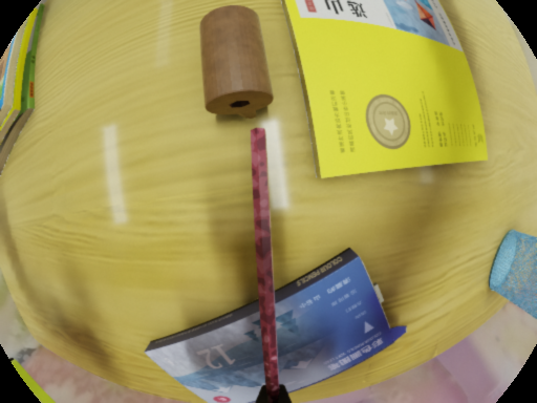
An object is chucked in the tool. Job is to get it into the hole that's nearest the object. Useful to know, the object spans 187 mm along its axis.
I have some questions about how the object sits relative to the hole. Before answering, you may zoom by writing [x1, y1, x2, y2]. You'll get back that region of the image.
[190, 80, 330, 220]
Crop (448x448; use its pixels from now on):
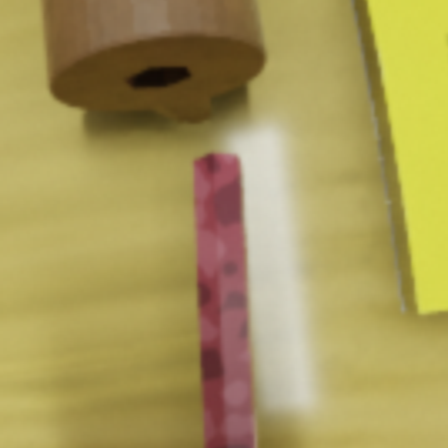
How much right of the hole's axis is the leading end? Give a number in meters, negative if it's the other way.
+0.0065
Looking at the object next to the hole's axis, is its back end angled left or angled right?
left
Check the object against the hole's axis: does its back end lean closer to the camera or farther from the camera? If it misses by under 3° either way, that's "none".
closer
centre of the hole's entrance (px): (158, 77)
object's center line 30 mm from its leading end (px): (228, 379)
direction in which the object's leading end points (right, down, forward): [-0.05, -0.99, 0.09]
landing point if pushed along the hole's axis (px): (204, 71)
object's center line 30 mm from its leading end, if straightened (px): (249, 376)
